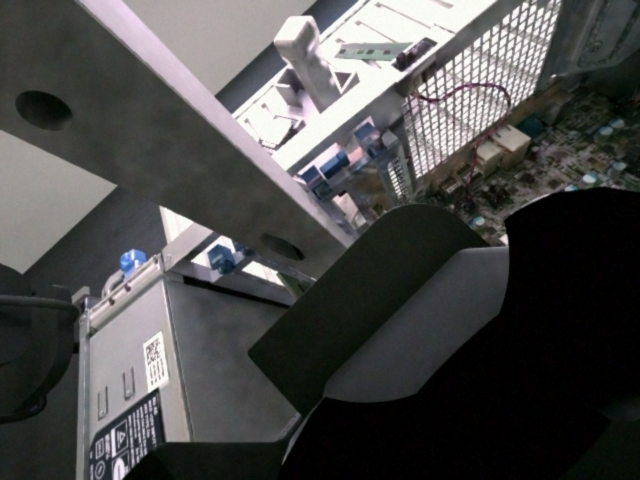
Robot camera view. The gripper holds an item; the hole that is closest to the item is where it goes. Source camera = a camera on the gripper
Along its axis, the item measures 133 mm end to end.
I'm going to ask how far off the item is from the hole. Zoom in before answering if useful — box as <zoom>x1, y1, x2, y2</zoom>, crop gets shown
<zoom>230, 210, 330, 310</zoom>
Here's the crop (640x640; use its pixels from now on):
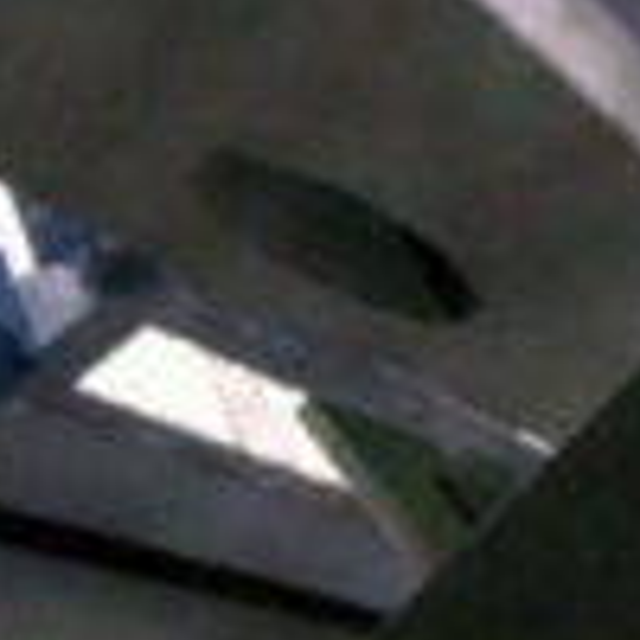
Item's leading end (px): (410, 440)
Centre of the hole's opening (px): (351, 249)
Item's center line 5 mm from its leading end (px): (453, 492)
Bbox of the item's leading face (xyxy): [291, 394, 505, 476]
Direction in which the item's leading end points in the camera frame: [-0.62, -0.63, 0.46]
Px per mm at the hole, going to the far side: 8.1
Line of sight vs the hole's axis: 57°
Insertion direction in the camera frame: [-0.45, -0.73, 0.52]
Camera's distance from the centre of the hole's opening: 11.6 cm
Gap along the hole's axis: 10 mm
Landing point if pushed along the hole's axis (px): (355, 327)
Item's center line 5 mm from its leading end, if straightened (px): (439, 499)

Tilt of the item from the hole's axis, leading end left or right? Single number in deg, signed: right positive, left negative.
-12

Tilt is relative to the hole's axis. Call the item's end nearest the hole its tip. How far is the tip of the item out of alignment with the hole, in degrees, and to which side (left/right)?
12 degrees, left

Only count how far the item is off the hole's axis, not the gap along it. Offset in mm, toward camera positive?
-10 mm

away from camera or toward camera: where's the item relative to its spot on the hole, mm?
away from camera, 10 mm
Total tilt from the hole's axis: 12°
